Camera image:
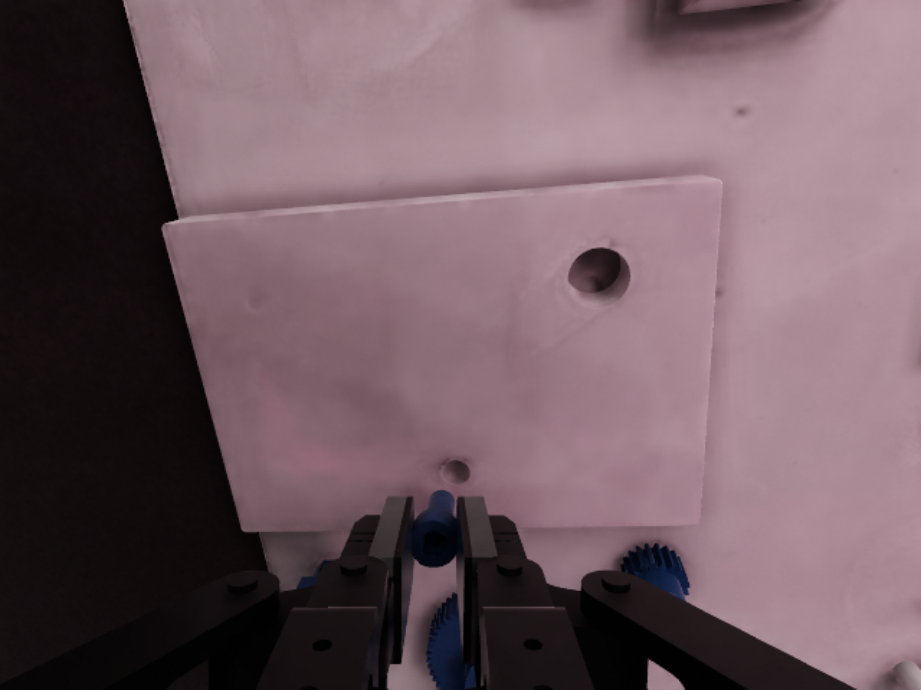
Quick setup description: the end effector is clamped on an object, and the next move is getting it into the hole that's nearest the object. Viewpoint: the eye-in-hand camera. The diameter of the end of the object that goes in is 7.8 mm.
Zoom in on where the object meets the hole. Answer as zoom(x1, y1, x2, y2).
zoom(360, 450, 540, 630)
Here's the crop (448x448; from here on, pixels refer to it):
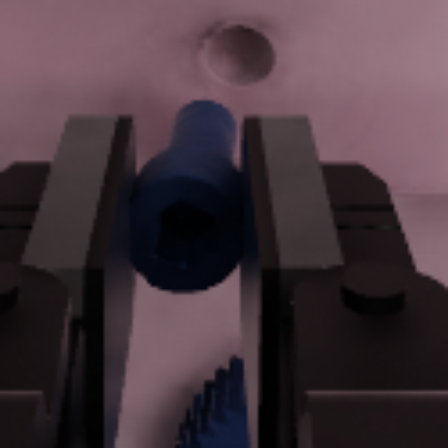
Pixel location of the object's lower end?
(204, 130)
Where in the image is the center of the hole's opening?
(239, 57)
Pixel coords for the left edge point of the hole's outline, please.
(206, 50)
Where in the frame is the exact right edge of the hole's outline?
(273, 63)
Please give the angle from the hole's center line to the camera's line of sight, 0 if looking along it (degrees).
34
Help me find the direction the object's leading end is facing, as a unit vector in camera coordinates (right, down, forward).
[0.05, -0.12, 0.99]
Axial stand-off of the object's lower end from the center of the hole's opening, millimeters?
13.4 mm
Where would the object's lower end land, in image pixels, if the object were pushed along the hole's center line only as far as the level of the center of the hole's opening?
(217, 64)
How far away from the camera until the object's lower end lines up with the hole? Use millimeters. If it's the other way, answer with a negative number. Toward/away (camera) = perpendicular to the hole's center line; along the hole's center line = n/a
-1.8
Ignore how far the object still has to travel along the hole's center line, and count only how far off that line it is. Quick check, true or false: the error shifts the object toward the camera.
False
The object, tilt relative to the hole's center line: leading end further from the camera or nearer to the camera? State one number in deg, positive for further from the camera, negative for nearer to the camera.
14
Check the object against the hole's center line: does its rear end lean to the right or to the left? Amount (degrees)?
0 degrees
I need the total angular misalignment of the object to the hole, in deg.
14
